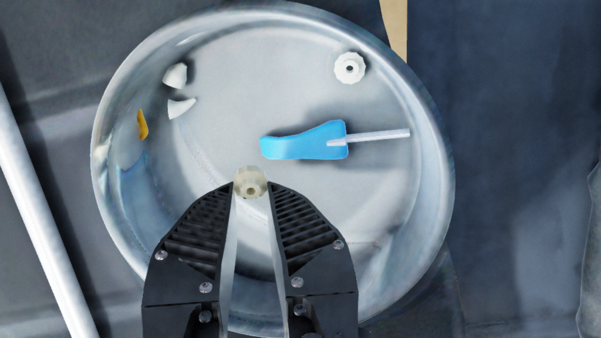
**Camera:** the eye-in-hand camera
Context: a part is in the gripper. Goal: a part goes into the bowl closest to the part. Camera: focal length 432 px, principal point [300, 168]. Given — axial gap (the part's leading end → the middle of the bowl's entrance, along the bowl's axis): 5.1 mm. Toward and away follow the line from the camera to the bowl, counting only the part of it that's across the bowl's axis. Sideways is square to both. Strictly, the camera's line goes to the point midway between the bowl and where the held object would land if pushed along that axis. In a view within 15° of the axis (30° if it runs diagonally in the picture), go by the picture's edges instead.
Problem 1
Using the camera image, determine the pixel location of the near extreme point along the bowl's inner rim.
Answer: [353, 32]
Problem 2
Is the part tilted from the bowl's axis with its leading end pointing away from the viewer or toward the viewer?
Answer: toward
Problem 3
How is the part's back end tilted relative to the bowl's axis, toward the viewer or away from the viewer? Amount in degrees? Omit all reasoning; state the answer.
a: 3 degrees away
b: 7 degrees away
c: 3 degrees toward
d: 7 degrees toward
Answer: b
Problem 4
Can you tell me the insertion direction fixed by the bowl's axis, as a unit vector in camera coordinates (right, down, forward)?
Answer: [0.11, -0.34, 0.93]
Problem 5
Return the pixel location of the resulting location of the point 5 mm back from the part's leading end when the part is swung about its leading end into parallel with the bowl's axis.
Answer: [247, 182]
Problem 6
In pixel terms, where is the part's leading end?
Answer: [250, 178]
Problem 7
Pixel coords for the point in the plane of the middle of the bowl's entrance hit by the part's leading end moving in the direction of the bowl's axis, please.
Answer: [253, 174]
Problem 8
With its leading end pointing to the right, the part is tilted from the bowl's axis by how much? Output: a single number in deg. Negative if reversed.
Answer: -18
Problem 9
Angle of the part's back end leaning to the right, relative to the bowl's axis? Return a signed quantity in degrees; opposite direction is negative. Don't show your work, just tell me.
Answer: 18
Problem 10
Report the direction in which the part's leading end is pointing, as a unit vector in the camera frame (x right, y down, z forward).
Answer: [-0.11, -0.56, 0.82]
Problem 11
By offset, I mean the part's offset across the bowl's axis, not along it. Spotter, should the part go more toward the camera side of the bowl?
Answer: No
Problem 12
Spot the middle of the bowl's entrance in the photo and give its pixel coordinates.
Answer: [264, 191]
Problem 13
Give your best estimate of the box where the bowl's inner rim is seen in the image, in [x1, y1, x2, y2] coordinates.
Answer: [99, 10, 442, 329]
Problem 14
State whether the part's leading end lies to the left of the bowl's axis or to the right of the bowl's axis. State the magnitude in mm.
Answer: left, 8 mm
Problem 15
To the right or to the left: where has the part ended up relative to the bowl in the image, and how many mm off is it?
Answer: To the left, 8 mm
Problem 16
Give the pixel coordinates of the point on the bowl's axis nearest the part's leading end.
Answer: [262, 196]
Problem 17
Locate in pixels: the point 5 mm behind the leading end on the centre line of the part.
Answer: [250, 185]
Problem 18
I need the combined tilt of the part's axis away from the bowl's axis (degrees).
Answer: 19 degrees
